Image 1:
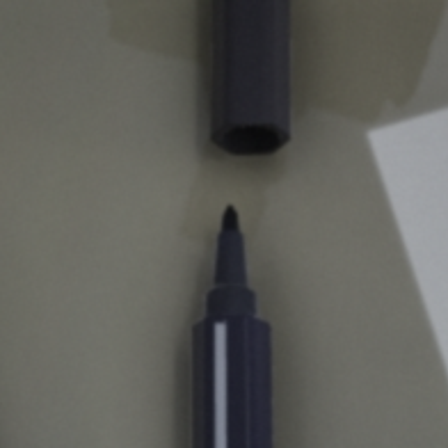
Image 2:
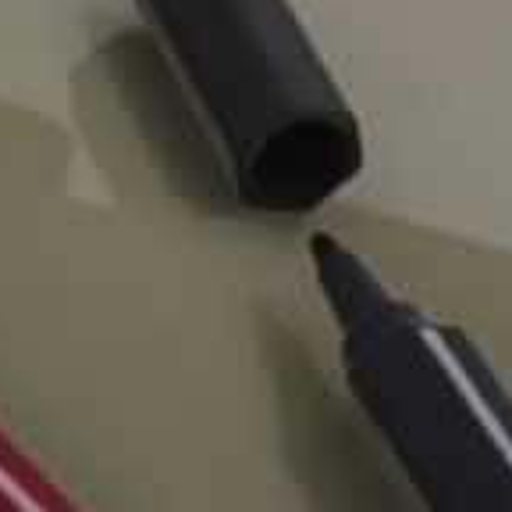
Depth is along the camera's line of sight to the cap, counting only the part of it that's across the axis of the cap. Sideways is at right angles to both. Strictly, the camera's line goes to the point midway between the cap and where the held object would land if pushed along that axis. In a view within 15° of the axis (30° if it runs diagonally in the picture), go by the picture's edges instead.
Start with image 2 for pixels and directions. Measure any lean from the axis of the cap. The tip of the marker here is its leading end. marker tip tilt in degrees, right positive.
-3

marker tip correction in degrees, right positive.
3

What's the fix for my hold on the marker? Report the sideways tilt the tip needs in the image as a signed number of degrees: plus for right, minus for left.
3°

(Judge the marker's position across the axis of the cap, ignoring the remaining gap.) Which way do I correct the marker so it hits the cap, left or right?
right

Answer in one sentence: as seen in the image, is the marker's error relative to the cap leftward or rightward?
Its error is leftward.

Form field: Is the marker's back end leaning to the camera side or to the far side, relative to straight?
The back end leans 2° to the camera side.

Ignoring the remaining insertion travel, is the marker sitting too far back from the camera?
No.
